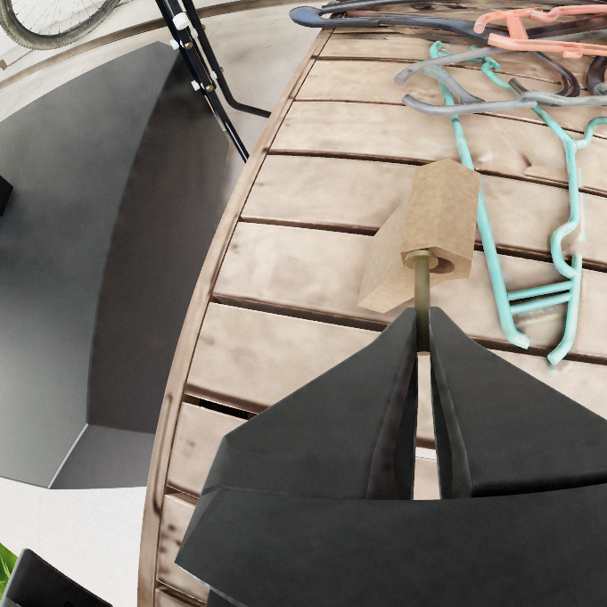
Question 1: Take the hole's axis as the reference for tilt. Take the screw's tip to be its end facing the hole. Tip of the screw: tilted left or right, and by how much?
Left by 9°
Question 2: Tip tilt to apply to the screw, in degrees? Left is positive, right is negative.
-9°
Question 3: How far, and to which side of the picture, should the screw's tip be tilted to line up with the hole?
9° to the right
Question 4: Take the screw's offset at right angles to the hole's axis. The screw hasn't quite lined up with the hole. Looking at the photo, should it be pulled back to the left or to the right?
It should be pulled back to the right.
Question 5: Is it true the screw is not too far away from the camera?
Yes
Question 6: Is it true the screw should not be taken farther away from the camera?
No
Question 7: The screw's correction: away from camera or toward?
Away from the camera.
